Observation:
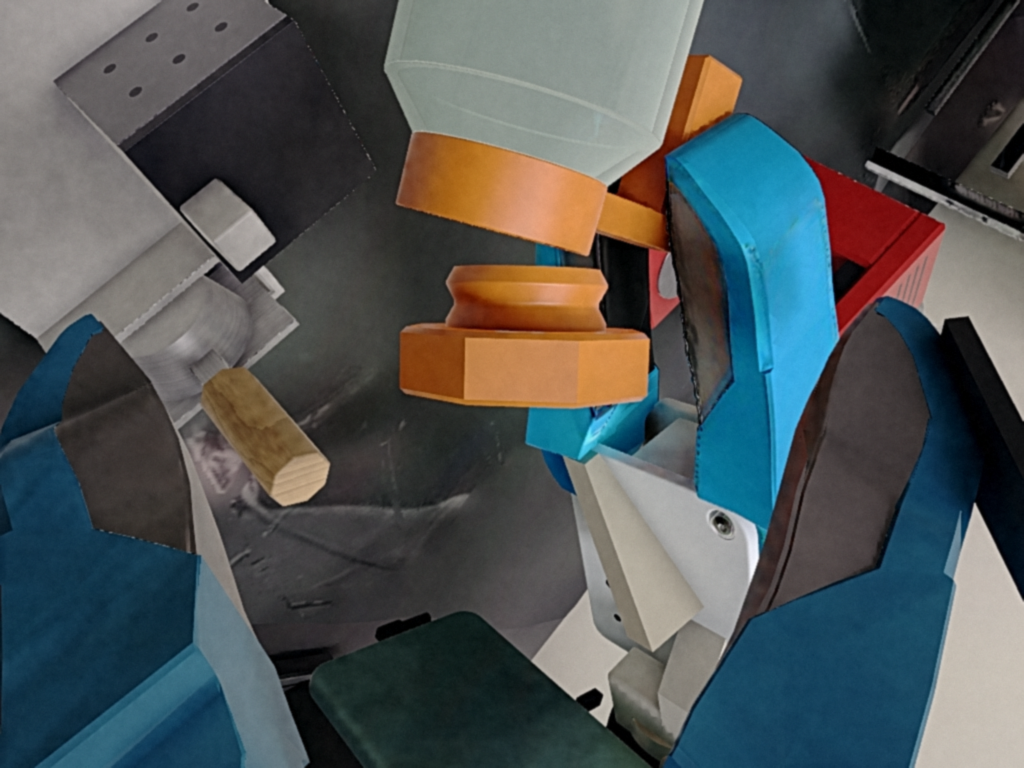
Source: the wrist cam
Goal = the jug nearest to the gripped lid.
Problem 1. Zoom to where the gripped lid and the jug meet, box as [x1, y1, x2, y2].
[390, 50, 780, 440]
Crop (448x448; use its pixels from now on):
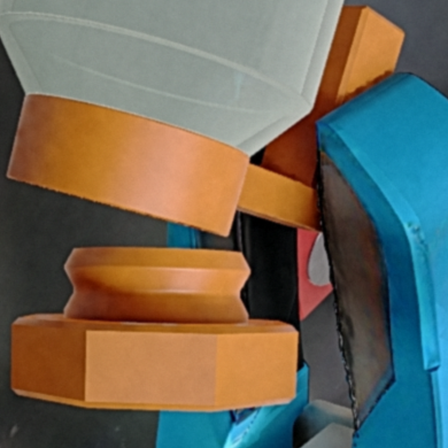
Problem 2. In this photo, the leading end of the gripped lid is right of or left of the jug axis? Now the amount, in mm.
8.3 mm right
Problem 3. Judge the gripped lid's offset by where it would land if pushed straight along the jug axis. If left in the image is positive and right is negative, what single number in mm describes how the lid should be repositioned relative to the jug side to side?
+8.3 mm
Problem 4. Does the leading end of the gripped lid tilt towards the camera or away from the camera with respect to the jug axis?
Away
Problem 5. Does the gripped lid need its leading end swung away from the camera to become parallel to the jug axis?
No
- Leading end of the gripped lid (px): x=157, y=251
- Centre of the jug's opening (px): x=118, y=207
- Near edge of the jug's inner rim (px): x=115, y=206
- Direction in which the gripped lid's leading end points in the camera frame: [0.03, -0.99, -0.11]
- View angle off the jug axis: 90 degrees
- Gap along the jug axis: 5.2 mm
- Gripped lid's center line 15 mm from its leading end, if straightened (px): x=133, y=340
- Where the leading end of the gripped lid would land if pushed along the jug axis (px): x=166, y=220
